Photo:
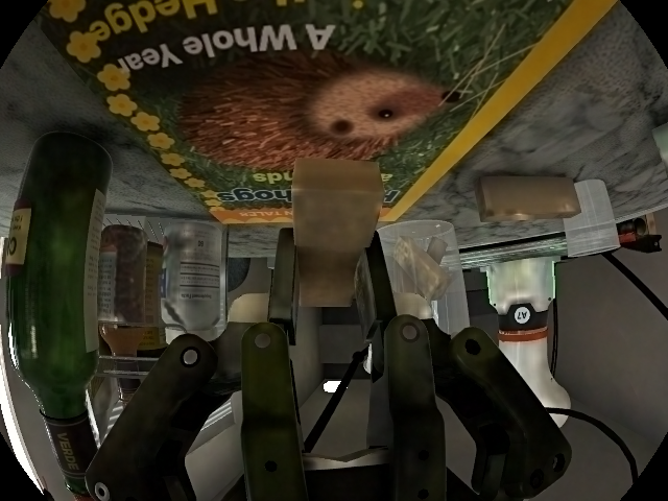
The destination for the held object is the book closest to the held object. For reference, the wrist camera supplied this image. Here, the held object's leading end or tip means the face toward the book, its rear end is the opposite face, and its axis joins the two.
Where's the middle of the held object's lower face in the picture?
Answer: (329, 234)

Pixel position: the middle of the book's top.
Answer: (311, 152)

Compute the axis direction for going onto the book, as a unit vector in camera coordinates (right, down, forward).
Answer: [-0.04, -0.98, 0.17]

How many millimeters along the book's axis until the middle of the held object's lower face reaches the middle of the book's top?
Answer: 30 mm

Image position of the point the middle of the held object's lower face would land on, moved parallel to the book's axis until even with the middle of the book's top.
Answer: (327, 168)

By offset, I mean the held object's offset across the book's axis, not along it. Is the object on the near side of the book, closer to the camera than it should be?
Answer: No

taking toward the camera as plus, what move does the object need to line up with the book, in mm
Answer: +14 mm

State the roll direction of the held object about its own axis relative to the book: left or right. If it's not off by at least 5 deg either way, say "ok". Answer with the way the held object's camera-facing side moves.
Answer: ok

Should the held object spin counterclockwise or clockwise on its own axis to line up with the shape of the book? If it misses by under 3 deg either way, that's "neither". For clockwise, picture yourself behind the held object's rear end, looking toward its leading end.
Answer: neither

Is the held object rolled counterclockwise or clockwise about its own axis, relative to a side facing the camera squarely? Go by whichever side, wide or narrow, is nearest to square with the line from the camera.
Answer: Clockwise

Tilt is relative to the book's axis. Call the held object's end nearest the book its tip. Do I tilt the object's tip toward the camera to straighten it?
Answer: Yes.

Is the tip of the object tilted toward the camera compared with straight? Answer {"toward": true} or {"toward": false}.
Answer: {"toward": false}

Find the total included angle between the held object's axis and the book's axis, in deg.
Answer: 26
